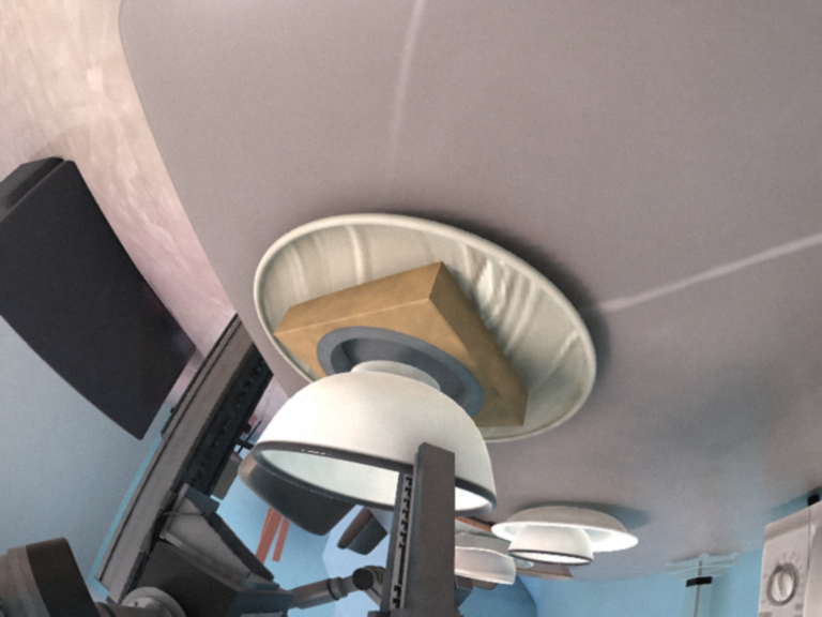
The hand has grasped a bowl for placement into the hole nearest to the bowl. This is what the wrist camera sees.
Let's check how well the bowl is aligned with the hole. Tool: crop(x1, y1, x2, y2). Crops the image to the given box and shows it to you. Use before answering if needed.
crop(240, 280, 530, 570)
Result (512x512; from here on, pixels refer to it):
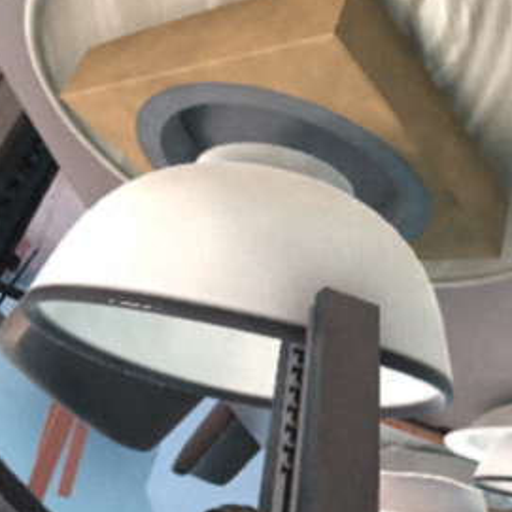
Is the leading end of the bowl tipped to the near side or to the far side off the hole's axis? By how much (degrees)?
1° to the near side
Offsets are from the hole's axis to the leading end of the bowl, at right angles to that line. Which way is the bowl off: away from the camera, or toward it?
toward
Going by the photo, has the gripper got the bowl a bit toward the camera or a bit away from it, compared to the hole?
A bit toward the camera, 10.7 mm.
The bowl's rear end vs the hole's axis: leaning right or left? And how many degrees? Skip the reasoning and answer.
7° right
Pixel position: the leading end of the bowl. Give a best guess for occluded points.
[274, 183]
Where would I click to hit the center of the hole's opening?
[277, 183]
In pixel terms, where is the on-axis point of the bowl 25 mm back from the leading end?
[257, 260]
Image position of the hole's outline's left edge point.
[160, 137]
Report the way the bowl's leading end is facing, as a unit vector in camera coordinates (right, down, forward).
[0.17, -0.78, 0.61]
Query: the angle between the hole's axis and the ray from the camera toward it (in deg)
63
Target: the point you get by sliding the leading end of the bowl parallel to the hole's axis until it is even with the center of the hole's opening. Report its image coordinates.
[280, 166]
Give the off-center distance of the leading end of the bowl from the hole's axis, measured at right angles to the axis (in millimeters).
10.7
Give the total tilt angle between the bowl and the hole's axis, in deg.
7
